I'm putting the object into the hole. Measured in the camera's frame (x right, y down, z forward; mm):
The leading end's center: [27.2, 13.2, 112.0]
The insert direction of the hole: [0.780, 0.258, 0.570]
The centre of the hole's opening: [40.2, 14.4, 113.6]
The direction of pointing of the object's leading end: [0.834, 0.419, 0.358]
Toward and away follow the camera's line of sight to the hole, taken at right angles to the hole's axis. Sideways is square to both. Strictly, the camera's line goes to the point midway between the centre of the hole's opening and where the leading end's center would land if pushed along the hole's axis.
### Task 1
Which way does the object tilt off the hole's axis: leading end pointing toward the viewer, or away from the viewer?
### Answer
toward

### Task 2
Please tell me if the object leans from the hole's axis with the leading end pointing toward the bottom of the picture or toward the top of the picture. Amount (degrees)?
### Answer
down, 8.3 degrees

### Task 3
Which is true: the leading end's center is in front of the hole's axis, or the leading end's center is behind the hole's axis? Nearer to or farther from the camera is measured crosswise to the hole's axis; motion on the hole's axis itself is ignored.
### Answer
behind

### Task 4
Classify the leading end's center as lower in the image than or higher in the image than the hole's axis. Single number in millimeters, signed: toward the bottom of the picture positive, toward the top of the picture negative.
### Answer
2.8
